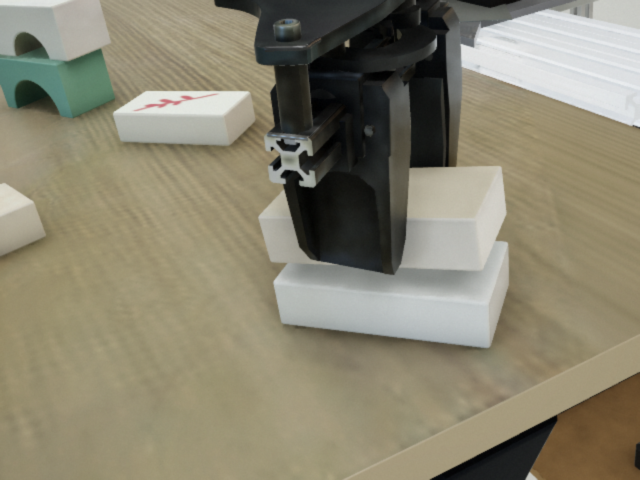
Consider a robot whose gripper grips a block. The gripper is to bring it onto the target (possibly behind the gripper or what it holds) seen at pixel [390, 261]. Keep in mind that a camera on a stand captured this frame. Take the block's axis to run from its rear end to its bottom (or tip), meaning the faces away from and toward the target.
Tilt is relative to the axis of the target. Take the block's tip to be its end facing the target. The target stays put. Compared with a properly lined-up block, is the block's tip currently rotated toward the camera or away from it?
The tip is rotated 2° toward the camera.
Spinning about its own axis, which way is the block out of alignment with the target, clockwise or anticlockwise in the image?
It's out clockwise.
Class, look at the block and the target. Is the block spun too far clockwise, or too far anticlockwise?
clockwise
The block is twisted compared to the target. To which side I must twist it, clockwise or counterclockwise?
Counterclockwise
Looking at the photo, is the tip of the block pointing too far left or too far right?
It's pointing too far right.
